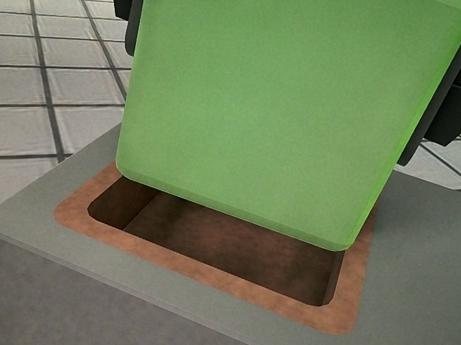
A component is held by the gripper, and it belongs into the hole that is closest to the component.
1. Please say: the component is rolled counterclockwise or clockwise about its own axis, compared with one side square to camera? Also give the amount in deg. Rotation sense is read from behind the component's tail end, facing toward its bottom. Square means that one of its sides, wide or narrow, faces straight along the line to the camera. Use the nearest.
Clockwise, 1°
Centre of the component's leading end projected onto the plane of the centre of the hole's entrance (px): x=240, y=194
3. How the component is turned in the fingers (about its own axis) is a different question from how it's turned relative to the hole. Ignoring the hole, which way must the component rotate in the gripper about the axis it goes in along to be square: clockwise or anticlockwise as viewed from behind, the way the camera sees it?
clockwise
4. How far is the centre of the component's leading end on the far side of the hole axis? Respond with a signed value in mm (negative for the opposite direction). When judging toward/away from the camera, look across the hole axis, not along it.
0.1
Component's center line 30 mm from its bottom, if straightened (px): x=275, y=44
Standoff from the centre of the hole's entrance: 7.7 mm
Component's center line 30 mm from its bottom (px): x=289, y=45
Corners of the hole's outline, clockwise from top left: x=78, y=213, x=186, y=120, x=363, y=180, x=329, y=313
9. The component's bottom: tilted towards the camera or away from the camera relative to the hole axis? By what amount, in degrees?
Towards, 4°
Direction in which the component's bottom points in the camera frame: [-0.28, 0.81, 0.51]
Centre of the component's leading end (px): x=246, y=168
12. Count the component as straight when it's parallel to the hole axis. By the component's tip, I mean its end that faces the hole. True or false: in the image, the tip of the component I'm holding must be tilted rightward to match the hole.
True
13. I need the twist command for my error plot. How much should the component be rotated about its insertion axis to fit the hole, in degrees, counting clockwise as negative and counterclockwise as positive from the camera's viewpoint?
-9°
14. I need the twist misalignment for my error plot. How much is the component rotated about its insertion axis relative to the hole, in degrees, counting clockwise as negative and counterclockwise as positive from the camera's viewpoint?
9°
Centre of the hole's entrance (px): x=241, y=194
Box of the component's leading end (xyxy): [111, 104, 343, 260]
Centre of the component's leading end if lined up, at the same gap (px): x=247, y=168
